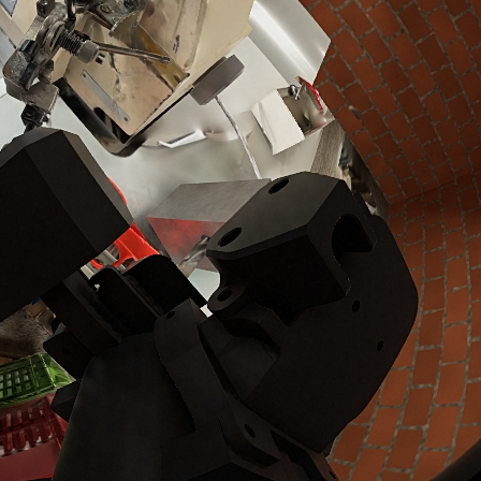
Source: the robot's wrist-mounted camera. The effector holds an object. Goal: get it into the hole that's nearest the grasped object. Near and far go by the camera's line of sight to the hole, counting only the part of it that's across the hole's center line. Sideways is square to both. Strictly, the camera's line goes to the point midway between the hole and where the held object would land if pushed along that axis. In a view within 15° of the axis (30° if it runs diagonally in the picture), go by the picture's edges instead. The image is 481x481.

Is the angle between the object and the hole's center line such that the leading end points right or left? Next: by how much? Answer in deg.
left, 2 degrees

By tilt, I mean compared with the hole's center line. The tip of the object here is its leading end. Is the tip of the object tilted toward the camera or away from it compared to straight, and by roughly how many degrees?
Away from the camera, 9°

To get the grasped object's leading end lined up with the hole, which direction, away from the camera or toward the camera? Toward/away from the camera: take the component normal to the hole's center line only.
away

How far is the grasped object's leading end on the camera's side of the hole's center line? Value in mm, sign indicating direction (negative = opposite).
+9.9
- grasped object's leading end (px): (207, 240)
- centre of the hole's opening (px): (207, 240)
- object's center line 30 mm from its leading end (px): (186, 267)
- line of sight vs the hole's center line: 58 degrees
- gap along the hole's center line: 5.9 mm
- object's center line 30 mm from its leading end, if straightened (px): (183, 269)
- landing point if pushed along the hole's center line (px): (211, 235)
